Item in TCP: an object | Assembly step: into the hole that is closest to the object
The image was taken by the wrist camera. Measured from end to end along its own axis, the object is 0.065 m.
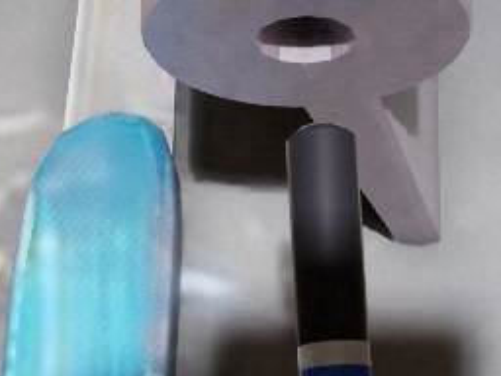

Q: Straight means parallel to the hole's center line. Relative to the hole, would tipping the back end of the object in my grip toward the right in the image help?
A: No
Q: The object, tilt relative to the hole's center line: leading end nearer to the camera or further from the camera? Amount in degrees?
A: nearer, 4°
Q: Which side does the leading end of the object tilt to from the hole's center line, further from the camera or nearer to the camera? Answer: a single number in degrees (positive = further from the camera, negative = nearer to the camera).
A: -4
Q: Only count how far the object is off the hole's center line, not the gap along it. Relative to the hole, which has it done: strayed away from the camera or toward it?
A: toward
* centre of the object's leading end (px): (320, 126)
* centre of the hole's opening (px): (305, 40)
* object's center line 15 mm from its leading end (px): (328, 266)
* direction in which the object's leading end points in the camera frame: [-0.06, -1.00, 0.05]
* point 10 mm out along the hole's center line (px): (306, 128)
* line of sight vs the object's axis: 72°
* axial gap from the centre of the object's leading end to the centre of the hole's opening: 10.5 mm
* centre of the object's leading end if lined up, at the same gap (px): (306, 132)
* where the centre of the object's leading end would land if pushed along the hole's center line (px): (319, 33)
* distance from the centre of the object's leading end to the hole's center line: 2.2 mm
